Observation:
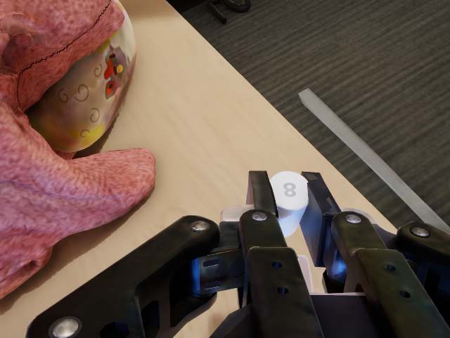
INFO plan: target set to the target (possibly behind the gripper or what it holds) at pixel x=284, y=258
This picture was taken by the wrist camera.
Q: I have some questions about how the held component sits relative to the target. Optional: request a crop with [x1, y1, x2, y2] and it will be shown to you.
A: [220, 170, 350, 300]
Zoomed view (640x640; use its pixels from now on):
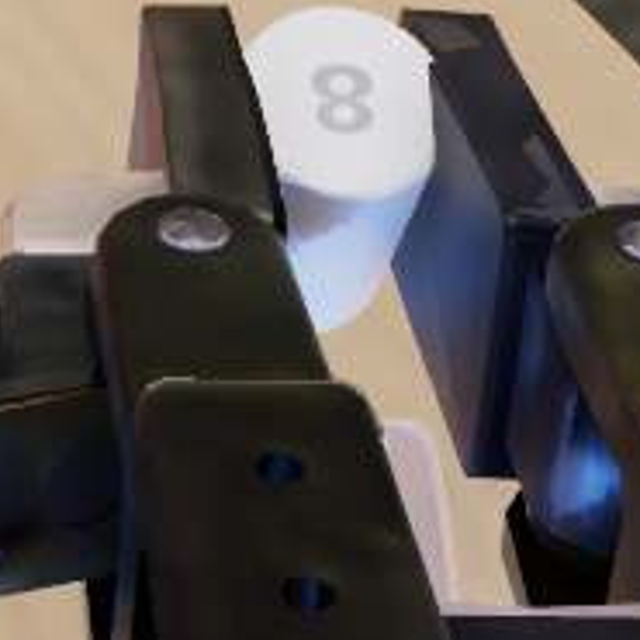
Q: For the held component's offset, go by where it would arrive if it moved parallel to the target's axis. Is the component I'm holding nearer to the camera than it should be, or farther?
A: It's farther than it should be.
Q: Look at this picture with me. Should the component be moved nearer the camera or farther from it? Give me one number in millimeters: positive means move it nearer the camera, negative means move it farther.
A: +4.9 mm
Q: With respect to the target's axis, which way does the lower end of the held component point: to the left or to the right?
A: Left
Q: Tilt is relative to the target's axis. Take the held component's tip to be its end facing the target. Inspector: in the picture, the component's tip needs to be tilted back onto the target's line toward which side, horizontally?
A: Right
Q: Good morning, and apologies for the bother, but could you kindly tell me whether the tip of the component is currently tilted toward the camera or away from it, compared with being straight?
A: Away
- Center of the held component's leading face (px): (287, 241)
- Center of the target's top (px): (316, 433)
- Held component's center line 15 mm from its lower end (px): (315, 168)
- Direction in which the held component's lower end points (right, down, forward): [-0.04, 0.51, 0.86]
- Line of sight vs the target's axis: 23°
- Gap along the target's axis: 31.9 mm
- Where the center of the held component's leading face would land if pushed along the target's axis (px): (305, 388)
